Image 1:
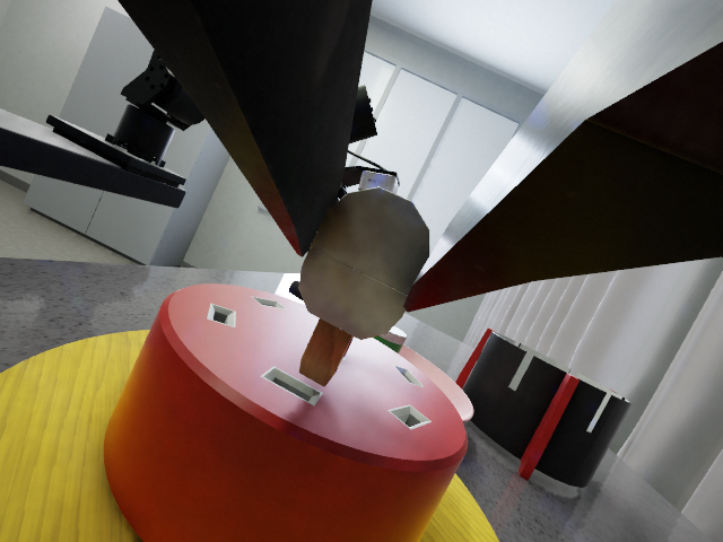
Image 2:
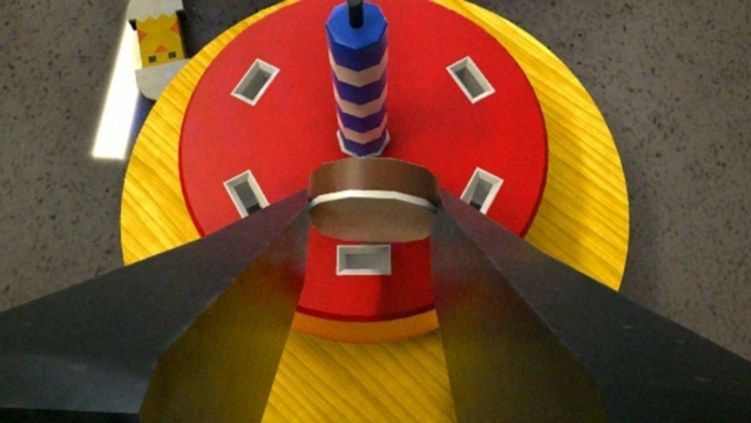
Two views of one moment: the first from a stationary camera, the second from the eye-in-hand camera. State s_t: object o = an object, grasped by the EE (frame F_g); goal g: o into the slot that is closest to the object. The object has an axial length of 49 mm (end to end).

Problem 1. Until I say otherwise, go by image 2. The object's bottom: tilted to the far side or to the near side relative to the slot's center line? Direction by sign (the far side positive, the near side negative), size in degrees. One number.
4

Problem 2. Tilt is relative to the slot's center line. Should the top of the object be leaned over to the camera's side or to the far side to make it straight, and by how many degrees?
To the far side, 4 degrees.

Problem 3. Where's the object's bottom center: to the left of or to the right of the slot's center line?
right

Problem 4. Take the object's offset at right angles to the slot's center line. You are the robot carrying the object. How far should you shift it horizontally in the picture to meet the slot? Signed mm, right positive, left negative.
-3 mm

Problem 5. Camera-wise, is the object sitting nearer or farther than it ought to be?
farther

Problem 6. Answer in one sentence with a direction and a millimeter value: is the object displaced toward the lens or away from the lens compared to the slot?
It is displaced 4 mm away from the lens.

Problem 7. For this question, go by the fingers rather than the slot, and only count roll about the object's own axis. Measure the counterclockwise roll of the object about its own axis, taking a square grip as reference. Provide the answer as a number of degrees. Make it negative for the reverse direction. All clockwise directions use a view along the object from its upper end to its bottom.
1

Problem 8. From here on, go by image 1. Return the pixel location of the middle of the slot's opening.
[292, 385]

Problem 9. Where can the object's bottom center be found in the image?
[312, 379]

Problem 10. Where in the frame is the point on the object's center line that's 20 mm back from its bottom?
[345, 308]

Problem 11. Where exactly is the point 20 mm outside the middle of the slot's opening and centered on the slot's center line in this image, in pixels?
[329, 309]

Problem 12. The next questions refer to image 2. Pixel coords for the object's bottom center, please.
[375, 241]

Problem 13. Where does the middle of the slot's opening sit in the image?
[363, 259]

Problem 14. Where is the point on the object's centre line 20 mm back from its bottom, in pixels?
[374, 220]

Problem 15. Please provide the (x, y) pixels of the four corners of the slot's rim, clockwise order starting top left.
[340, 249], [386, 248], [386, 270], [340, 271]

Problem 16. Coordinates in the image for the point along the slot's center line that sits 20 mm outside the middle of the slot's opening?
[361, 234]

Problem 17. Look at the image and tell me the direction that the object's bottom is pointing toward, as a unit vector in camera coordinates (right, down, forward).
[0.01, 0.29, 0.96]

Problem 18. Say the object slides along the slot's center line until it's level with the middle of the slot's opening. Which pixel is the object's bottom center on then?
[375, 243]

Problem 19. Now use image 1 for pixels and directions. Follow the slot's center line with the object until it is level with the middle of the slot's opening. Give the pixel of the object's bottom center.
[309, 384]
